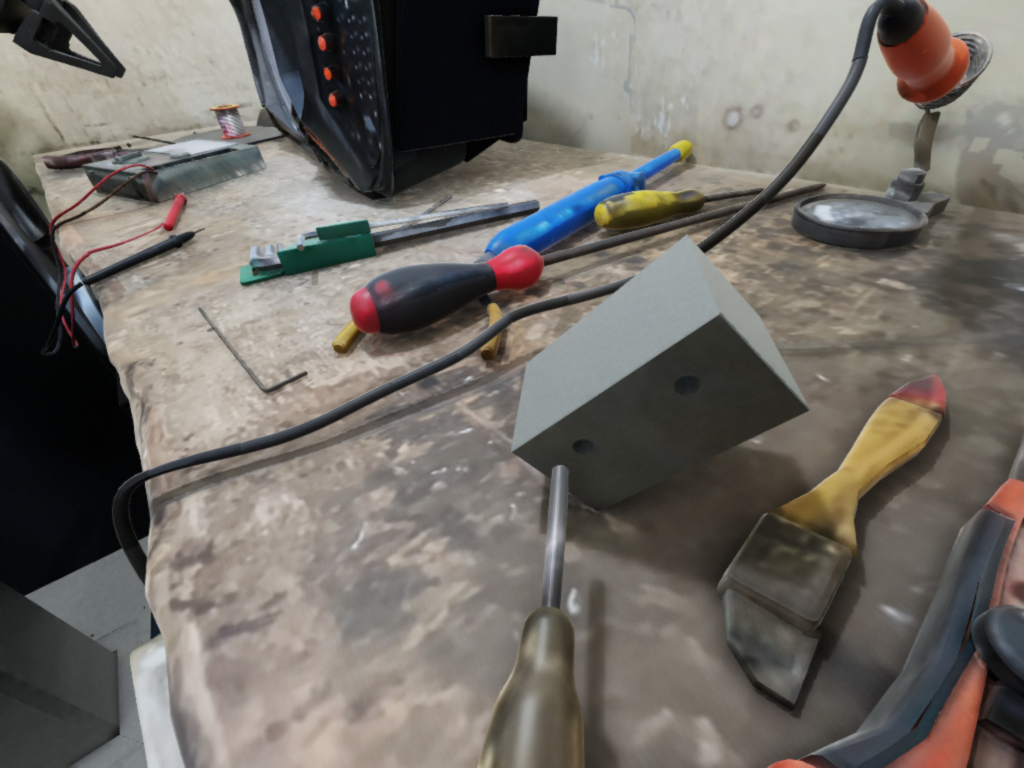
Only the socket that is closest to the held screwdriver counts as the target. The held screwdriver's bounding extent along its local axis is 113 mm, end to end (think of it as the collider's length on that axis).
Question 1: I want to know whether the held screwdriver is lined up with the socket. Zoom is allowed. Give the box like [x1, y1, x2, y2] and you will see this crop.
[460, 380, 690, 610]
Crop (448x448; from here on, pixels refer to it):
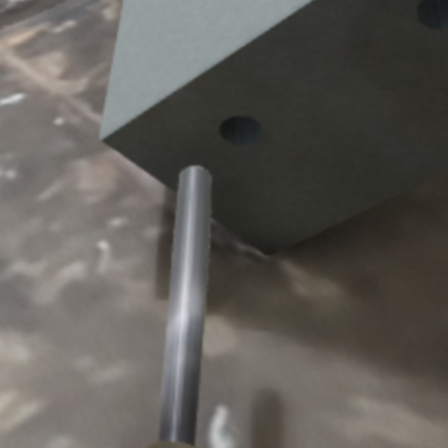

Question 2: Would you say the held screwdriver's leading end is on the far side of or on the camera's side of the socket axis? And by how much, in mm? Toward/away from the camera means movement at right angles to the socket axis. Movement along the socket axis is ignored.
3.4 mm to the camera's side

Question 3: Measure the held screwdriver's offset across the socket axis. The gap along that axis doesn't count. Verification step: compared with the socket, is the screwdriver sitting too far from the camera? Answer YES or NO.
NO

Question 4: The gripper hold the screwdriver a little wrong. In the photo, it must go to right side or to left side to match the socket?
Right side

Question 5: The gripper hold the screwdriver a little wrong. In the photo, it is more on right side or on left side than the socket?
Left side

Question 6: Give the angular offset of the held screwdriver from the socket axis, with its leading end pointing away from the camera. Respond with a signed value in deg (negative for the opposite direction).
-5

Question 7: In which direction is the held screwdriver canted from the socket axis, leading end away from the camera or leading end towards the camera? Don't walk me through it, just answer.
towards

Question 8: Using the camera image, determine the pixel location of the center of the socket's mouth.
(240, 130)

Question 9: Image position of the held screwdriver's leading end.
(195, 171)

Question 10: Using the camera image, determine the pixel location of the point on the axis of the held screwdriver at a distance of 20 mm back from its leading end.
(187, 304)

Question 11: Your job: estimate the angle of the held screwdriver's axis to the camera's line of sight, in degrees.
55

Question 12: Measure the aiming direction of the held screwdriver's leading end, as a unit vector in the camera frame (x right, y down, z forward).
[0.12, -0.70, 0.71]

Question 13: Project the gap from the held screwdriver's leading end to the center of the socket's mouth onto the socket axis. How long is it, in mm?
11.4 mm

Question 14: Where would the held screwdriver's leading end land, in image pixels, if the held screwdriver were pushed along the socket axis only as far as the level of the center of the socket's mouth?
(199, 112)

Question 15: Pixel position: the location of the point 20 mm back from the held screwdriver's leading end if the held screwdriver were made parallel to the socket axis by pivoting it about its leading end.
(187, 297)
